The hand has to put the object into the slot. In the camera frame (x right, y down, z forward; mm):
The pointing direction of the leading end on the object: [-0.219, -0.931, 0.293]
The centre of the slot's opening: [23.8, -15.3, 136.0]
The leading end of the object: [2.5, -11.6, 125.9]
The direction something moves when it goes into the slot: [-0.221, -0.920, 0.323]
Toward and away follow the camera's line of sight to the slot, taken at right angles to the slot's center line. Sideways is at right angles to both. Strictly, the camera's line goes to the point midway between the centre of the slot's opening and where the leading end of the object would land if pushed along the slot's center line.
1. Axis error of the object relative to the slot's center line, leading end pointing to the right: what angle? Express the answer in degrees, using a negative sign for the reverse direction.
1

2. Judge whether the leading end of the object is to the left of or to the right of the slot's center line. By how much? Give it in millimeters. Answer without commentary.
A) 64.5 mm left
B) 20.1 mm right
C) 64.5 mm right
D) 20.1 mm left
D

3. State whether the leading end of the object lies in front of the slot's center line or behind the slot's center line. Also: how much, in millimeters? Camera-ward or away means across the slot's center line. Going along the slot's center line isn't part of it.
12.7 mm in front

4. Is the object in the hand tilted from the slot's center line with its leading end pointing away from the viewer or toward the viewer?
Toward
